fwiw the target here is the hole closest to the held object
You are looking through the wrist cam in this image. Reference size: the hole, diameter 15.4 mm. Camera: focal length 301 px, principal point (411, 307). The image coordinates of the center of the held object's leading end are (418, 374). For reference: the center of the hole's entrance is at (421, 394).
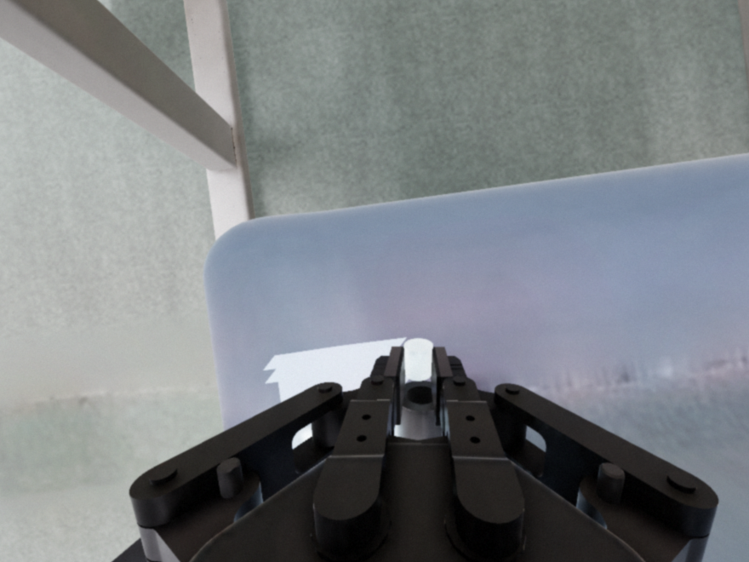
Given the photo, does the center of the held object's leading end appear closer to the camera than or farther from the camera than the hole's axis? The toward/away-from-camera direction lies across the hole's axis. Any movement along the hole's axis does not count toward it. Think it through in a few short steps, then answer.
Leading end at (418, 374), hole at (421, 394)
Gap along the axis ≈ 6.6 mm
Pushed straight in, it lands at (418, 385)
Its miss has a component of 9.1 px farther from the camera
Scale that way ≈ 1.12 px/mm
Offset = 9.1 / 1.12 = 8.1 mm
Final answer: farther

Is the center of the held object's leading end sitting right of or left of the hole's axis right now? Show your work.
Leading end at (418, 374), hole at (421, 394)
Gap along the axis ≈ 6.6 mm
Pushed straight in, it lands at (418, 385)
Its miss has a component of 3.6 px left
Scale that way ≈ 1.94 px/mm
Offset = 3.6 / 1.94 = 1.9 mm
Final answer: left

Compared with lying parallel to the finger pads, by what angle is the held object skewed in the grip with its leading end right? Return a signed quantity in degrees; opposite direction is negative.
0

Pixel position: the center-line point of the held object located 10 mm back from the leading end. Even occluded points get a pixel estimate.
(418, 357)

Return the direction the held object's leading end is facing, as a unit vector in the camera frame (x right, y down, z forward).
[0.00, 0.94, 0.33]

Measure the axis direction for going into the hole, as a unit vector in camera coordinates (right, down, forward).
[-0.01, 0.95, 0.32]

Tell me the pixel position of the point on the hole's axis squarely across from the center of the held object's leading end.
(421, 383)
